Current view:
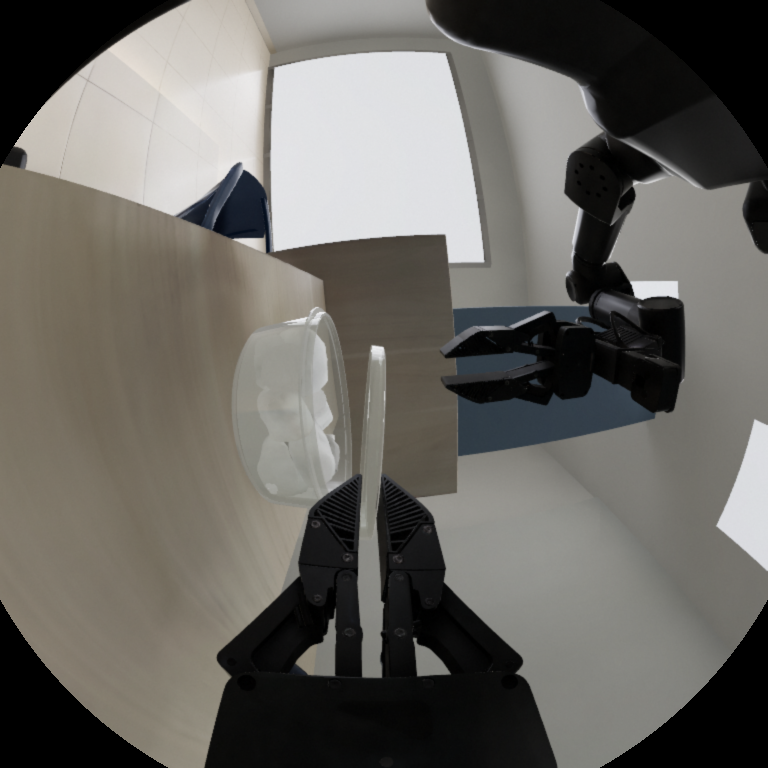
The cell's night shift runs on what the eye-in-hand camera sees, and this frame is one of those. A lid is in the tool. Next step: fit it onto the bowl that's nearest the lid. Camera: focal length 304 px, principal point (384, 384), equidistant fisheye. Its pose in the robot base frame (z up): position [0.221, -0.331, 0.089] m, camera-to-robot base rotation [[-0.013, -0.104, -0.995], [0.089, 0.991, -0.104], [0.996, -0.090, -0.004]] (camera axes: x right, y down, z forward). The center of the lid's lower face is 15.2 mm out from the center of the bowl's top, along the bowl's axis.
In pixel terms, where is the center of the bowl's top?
(337, 412)
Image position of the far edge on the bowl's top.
(350, 415)
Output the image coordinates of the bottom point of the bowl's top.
(346, 511)
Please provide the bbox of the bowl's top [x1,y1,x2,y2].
[311, 311, 352, 513]
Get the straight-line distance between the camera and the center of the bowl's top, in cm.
22.5 cm
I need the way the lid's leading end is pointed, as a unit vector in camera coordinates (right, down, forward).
[-0.99, -0.08, -0.07]
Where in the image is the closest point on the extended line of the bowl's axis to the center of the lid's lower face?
(357, 411)
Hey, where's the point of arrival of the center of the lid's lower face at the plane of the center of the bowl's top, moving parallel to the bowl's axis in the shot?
(344, 443)
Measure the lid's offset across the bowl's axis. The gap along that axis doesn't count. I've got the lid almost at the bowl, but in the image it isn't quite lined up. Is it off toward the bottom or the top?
bottom
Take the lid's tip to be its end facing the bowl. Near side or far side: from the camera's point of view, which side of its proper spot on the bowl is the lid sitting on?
Far side
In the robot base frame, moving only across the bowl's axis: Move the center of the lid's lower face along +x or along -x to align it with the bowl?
+x
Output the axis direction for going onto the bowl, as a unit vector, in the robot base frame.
[0.00, 0.00, -1.00]
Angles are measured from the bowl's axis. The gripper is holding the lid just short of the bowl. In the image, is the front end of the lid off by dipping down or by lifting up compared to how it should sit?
up
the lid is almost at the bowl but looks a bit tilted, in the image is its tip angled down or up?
its tip is angled up.
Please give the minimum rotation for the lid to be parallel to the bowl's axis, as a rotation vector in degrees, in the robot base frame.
[9, 5, 0]
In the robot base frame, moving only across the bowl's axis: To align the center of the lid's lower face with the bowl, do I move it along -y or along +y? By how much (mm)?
-y, 25 mm
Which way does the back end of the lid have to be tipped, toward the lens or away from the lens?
Toward the lens
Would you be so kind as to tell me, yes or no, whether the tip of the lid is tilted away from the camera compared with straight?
No
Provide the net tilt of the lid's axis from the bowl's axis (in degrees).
11 degrees
